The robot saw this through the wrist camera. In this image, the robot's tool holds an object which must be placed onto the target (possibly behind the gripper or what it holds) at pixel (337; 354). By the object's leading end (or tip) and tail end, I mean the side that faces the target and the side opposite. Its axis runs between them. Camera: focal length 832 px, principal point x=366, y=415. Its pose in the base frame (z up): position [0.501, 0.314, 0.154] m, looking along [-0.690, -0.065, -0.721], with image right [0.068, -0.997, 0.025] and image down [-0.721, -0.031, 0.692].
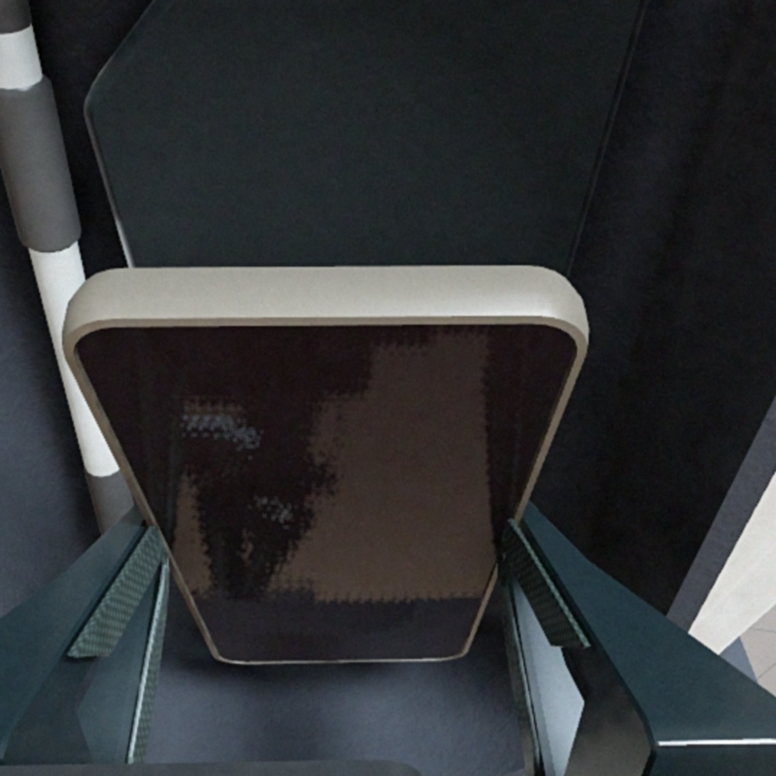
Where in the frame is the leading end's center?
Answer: x=336, y=514
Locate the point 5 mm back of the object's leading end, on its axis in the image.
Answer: x=336, y=535
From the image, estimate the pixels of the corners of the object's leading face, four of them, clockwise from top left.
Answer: x=59, y=262, x=588, y=259, x=461, y=627, x=219, y=631
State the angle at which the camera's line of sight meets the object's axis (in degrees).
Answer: 65
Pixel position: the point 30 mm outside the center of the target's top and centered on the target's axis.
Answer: x=338, y=458
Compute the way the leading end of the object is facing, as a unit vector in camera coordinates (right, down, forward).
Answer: [-0.02, -0.85, 0.53]
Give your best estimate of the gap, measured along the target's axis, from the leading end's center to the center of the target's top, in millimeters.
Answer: 21
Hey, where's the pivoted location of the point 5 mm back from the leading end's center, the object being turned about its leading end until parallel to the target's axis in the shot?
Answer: x=336, y=532
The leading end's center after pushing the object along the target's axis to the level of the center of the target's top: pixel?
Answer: x=336, y=443
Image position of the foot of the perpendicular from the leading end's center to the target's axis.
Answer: x=338, y=424
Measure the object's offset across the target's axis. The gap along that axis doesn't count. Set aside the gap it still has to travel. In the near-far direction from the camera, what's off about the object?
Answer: It's too far from the camera.
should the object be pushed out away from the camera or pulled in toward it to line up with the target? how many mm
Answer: pulled in toward the camera, 27 mm
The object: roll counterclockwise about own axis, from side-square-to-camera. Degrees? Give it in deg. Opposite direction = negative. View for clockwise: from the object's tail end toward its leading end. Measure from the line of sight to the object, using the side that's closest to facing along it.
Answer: 1
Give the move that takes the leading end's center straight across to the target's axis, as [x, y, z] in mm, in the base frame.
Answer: [27.0, 0.8, 0.0]
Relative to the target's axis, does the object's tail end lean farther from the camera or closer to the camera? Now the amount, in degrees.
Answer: 14° farther
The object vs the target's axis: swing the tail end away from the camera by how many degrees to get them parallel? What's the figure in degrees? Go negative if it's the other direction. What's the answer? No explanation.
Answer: -14
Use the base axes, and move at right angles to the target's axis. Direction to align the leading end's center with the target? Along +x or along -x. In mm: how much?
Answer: 27 mm +x
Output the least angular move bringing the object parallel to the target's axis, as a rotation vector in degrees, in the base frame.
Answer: [-1, 14, 0]
